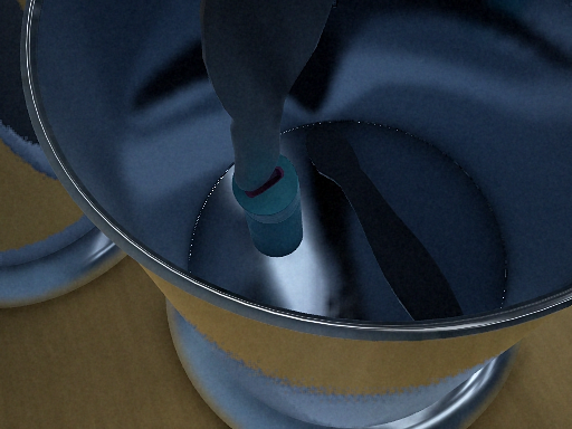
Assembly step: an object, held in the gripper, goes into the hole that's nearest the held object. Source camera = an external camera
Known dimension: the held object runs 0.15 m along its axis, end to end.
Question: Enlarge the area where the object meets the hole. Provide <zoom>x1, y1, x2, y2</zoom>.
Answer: <zoom>180, 120, 300, 240</zoom>
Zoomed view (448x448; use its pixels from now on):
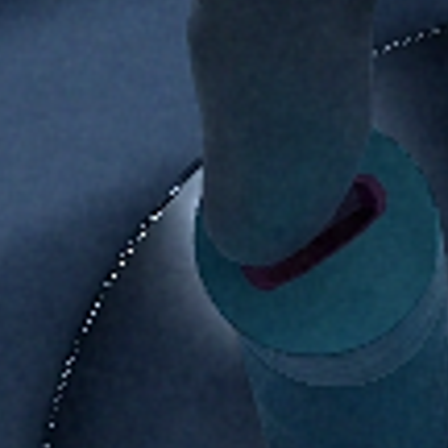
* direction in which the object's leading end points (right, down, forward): [-0.05, 0.07, 1.00]
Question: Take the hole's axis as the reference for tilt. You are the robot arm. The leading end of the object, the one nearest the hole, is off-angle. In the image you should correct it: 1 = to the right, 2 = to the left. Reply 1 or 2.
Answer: 1
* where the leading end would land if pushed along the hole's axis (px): [291, 242]
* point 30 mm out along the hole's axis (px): [279, 155]
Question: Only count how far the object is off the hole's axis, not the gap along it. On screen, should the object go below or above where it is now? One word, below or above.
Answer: above
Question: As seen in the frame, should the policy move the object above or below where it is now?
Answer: Above
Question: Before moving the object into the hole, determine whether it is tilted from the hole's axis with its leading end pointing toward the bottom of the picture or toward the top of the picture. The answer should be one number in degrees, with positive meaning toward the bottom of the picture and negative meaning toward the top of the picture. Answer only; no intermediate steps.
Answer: -3.1
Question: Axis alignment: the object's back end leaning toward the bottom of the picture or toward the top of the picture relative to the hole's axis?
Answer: down
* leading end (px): [289, 237]
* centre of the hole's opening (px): [315, 233]
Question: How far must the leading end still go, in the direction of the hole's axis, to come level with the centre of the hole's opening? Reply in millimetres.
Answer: Hard to tell when looking along the axis: about 0 to 15 mm. A side view would help.
